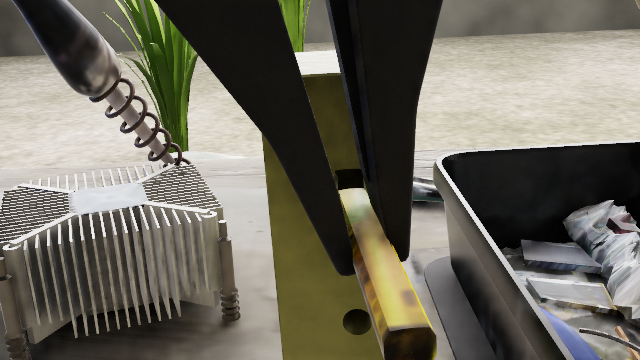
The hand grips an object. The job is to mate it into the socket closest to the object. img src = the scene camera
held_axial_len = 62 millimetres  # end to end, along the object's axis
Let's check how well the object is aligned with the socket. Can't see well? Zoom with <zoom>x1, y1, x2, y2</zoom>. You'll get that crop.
<zoom>310, 140, 450, 280</zoom>
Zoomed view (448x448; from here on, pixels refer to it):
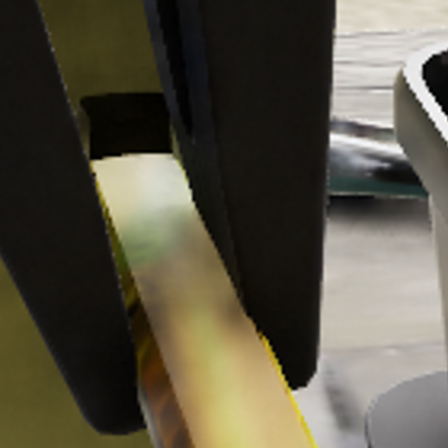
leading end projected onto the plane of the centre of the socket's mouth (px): (131,138)
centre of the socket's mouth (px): (128,140)

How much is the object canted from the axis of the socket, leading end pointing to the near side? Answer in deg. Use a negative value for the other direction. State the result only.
-1

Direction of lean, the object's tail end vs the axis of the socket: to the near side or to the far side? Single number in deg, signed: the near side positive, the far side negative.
1
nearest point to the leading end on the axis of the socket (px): (128,197)
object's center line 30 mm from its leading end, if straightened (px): (133,383)
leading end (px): (131,194)

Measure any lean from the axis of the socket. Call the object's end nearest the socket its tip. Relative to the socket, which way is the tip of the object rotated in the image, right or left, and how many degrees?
Left, 8 degrees
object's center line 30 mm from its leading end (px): (203,373)
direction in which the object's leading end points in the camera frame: [-0.09, -0.31, 0.95]
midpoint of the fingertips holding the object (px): (194,381)
